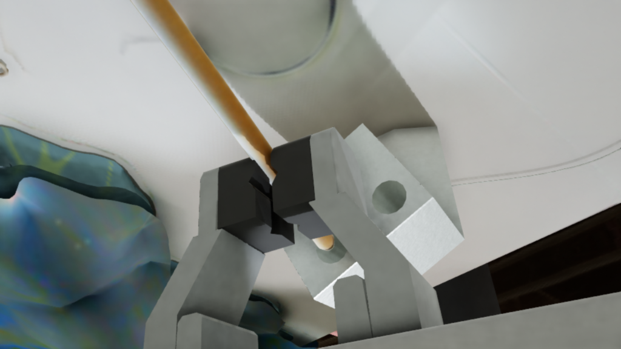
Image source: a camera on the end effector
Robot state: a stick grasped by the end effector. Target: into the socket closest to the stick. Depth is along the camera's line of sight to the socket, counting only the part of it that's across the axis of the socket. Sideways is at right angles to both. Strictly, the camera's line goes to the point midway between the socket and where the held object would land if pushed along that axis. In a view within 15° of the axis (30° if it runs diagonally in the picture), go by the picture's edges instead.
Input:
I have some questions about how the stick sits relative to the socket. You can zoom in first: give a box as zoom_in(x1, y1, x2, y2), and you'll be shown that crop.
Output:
zoom_in(290, 210, 390, 310)
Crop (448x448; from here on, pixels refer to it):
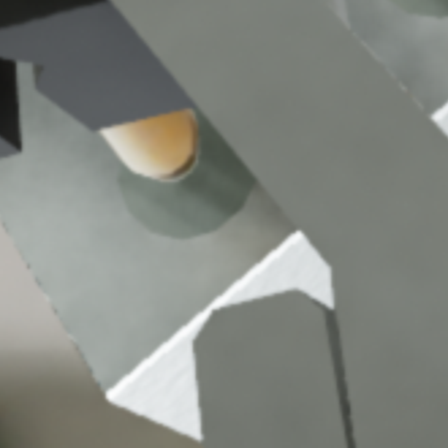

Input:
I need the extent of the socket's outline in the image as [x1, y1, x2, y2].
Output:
[118, 84, 261, 238]

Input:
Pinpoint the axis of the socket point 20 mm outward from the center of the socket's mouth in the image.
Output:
(27, 54)

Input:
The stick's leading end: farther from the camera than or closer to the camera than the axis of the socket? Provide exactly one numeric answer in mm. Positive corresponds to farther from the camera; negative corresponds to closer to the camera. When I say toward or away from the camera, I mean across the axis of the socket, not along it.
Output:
-0.3

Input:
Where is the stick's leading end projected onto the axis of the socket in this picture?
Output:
(174, 151)

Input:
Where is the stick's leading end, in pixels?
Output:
(174, 159)

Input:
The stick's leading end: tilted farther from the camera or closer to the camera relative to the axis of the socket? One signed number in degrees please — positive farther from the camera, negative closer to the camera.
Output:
-8

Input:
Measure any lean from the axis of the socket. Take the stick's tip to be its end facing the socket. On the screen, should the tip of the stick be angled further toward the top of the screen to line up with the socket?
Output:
Yes

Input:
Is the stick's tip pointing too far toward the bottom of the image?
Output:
Yes

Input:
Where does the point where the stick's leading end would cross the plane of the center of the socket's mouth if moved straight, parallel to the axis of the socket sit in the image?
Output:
(188, 168)

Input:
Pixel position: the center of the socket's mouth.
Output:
(188, 160)

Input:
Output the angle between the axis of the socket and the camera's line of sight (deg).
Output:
31 degrees

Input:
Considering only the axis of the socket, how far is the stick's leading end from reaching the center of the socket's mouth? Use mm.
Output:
1.9 mm
